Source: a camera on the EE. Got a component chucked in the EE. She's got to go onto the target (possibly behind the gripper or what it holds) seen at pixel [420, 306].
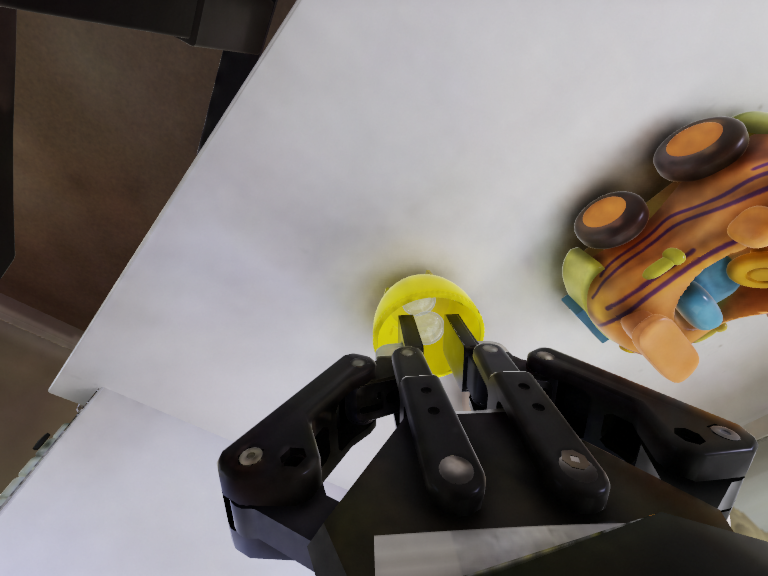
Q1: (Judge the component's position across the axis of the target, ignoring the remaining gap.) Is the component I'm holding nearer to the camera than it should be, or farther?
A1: It's nearer than it should be.
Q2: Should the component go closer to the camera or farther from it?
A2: Farther
